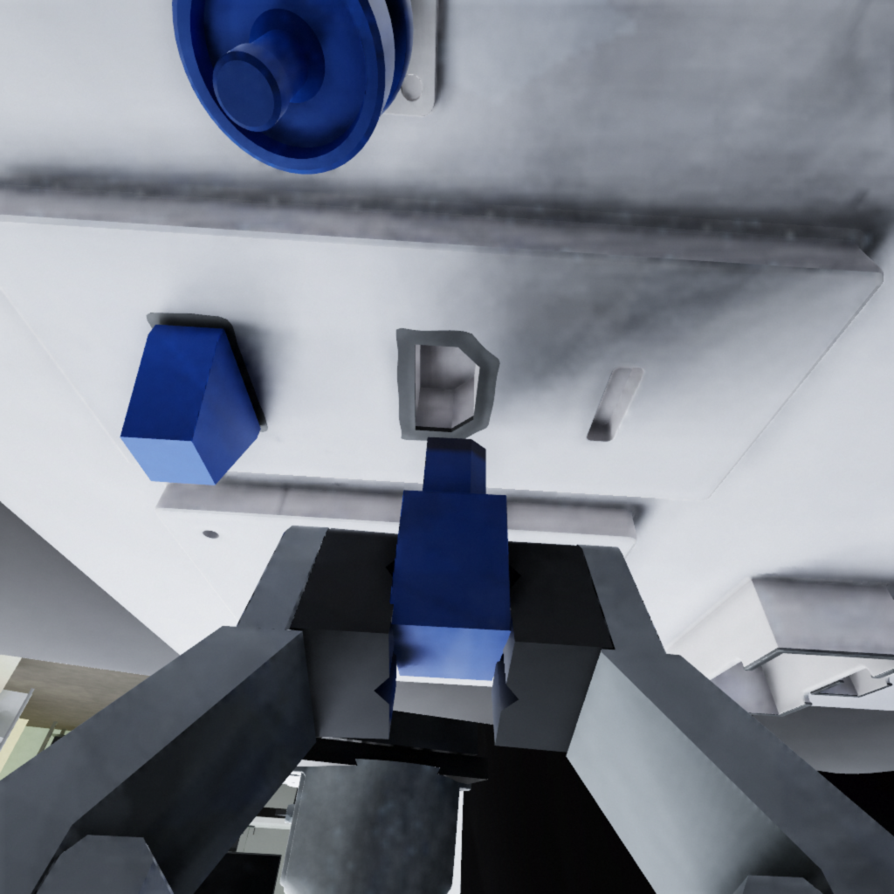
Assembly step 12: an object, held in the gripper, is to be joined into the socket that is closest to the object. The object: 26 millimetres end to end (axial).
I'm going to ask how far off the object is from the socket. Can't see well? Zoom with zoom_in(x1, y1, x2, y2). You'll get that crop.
zoom_in(230, 200, 770, 740)
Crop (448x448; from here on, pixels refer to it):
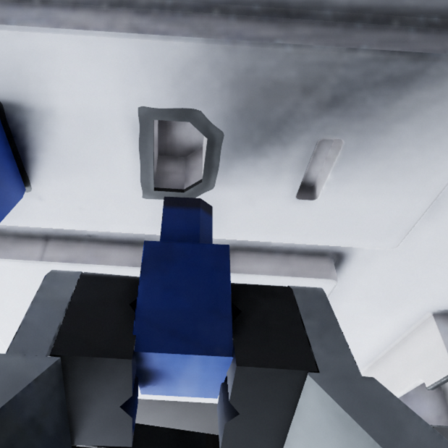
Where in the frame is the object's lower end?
x=187, y=226
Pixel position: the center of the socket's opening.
x=179, y=160
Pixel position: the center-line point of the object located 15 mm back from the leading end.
x=183, y=304
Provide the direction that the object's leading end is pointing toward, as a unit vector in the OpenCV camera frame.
[0.05, -0.78, 0.62]
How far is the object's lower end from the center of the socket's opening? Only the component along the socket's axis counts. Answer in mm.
12.9 mm
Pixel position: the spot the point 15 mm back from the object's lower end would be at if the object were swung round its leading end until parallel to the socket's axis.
x=184, y=303
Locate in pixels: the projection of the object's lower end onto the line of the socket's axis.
x=175, y=211
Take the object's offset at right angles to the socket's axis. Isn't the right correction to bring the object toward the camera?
Yes
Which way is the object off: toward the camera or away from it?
Away from the camera, 4.0 mm.
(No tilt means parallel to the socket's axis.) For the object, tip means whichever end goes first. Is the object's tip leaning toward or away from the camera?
It's leaning toward the camera.
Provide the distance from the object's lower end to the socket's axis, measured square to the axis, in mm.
4.5 mm
